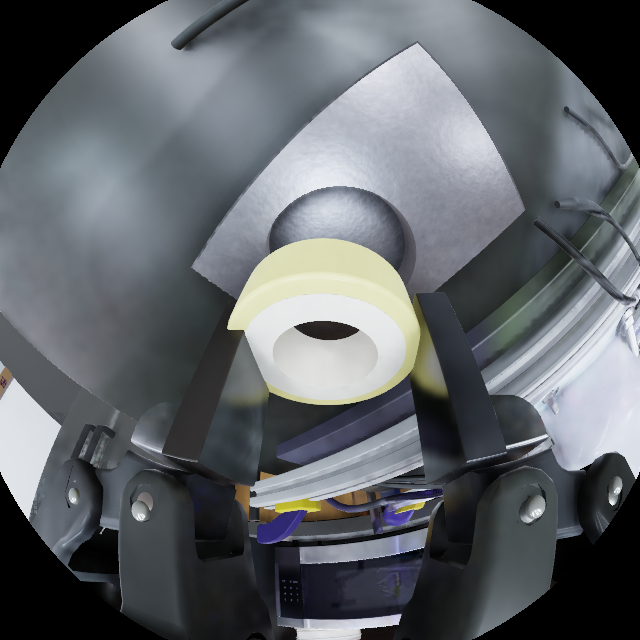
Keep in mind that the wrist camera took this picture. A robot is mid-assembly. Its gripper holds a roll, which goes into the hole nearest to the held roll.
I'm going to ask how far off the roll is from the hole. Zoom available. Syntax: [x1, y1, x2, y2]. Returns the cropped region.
[190, 90, 550, 450]
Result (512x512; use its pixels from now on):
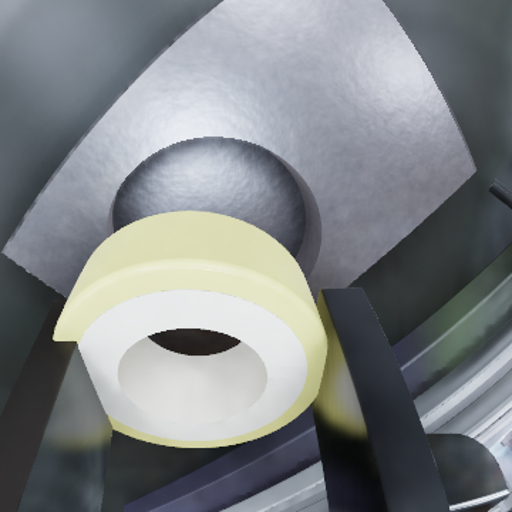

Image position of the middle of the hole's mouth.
[219, 241]

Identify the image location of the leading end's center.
[195, 314]

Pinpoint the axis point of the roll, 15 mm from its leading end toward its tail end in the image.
[197, 374]

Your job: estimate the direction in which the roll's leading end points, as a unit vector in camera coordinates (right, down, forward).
[0.01, -0.63, 0.77]

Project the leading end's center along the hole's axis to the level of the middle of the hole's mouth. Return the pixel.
[190, 280]

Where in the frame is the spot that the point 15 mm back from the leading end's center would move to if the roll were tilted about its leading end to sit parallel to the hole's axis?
[204, 371]

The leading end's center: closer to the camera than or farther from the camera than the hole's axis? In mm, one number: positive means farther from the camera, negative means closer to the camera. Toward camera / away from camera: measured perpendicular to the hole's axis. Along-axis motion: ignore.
7.1

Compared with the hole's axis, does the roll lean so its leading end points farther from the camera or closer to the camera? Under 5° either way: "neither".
neither
